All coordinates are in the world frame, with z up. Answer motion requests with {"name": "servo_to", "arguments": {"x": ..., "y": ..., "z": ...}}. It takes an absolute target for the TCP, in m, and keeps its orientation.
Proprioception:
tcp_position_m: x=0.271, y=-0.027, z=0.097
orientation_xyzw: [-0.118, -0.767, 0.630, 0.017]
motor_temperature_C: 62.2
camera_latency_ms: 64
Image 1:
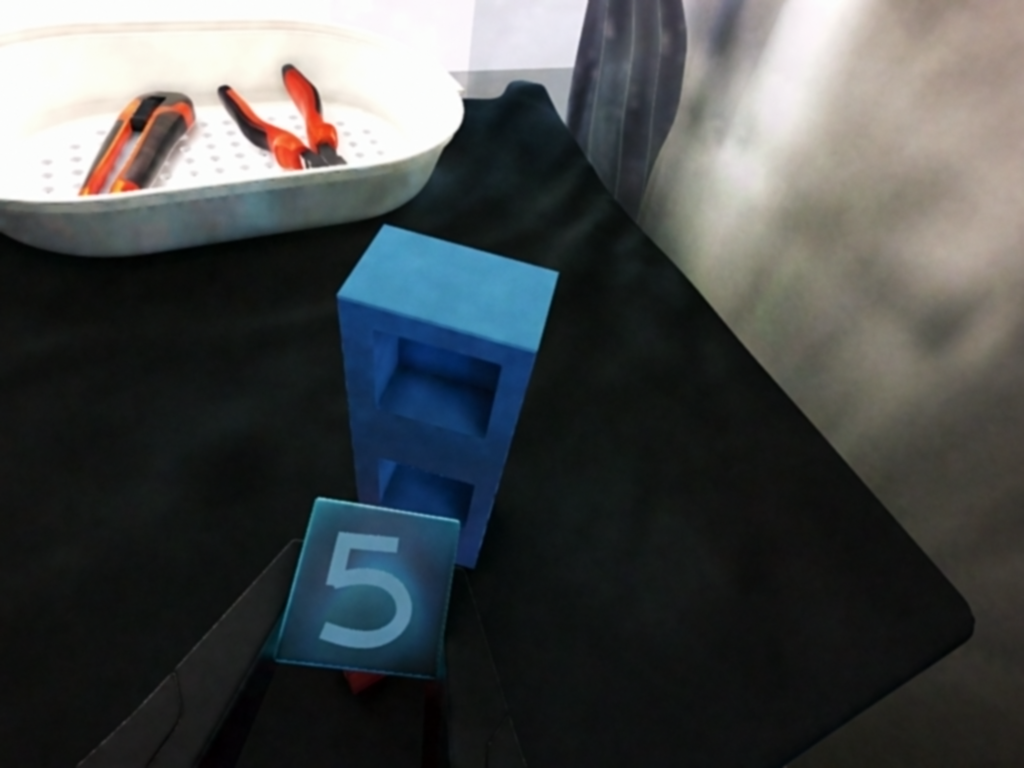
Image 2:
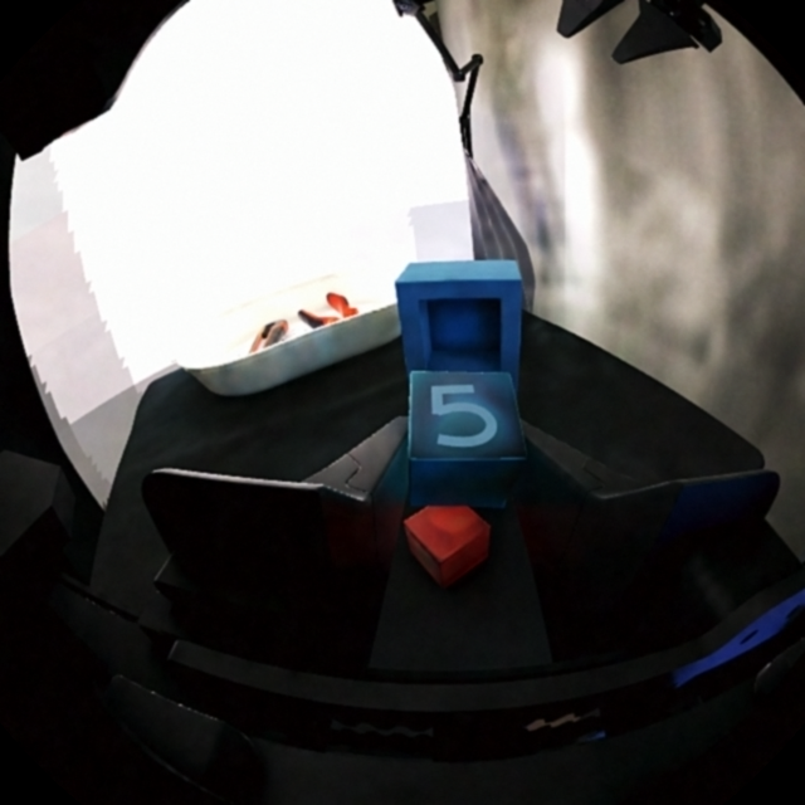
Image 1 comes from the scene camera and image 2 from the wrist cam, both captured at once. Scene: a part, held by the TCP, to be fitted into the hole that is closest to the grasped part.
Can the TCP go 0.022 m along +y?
{"name": "servo_to", "arguments": {"x": 0.271, "y": -0.005, "z": 0.097}}
